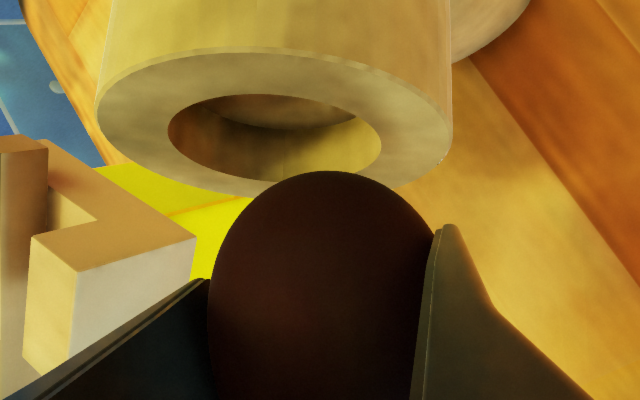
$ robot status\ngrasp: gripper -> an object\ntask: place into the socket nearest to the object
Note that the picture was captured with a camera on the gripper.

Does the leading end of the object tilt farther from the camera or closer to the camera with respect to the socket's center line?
closer

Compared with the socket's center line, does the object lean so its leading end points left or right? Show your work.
Leading end at [312, 172]
30 mm back along its center line: [339, 359]
If it were straight, that would be at [302, 362]
The difference has a component of 39.7 px right
At about 6.56 px/mm, that's 39.7 / 6.56 = 6.1 mm
Its rear end leans asin(6.1 / 30) = 12° that way, so its leading end points left
So: left

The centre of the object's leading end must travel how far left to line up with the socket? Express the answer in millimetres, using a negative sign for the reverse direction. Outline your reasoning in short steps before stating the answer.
Leading end at [312, 172], socket at [275, 144]
Gap along the axis ≈ 7.0 mm
Pushed straight in, it lands at [314, 133]
Its miss has a component of 38.9 px right
Scale that way ≈ 5.9 px/mm
Offset = 38.9 / 5.9 = 6.6 mm
So: 6.6

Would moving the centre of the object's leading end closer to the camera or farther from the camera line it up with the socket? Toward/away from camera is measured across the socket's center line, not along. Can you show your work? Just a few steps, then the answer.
Leading end at [312, 172], socket at [275, 144]
Gap along the axis ≈ 7.0 mm
Pushed straight in, it lands at [314, 133]
Its miss has a component of 14.4 px closer to the camera
Scale that way ≈ 2.43 px/mm
Offset = 14.4 / 2.43 = 5.9 mm
So: farther
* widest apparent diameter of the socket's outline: 213 px
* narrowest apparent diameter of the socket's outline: 87 px
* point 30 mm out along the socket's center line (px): [261, 318]
